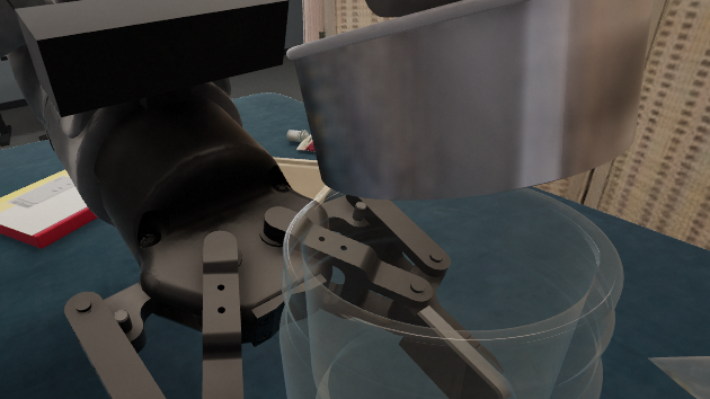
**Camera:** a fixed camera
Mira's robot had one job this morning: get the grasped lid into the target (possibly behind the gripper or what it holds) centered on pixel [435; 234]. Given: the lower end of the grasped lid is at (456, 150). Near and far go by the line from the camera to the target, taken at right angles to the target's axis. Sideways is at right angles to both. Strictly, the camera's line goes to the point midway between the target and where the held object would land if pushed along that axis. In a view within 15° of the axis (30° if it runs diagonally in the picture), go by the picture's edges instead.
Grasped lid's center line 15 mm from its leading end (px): (450, 58)
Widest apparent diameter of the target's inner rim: 298 px
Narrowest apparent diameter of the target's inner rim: 146 px
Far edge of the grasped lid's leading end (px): (460, 121)
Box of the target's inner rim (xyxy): [302, 178, 598, 328]
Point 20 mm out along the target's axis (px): (445, 136)
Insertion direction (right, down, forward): [0.11, 0.84, 0.53]
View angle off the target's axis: 59°
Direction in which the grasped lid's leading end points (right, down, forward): [0.23, 0.90, 0.38]
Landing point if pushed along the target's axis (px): (445, 240)
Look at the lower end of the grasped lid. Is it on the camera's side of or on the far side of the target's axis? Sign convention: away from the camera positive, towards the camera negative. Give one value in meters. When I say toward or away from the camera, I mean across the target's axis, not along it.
-0.002
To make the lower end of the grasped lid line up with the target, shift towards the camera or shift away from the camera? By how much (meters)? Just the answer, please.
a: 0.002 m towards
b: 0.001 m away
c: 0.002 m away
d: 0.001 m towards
c
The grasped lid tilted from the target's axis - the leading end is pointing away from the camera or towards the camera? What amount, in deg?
6° towards
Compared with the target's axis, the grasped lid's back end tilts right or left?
Left
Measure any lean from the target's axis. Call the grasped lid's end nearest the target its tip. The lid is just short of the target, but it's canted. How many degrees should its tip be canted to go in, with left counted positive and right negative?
+10°
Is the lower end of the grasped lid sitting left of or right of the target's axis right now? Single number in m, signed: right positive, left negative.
0.002
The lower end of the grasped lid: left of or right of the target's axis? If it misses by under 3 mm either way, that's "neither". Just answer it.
neither
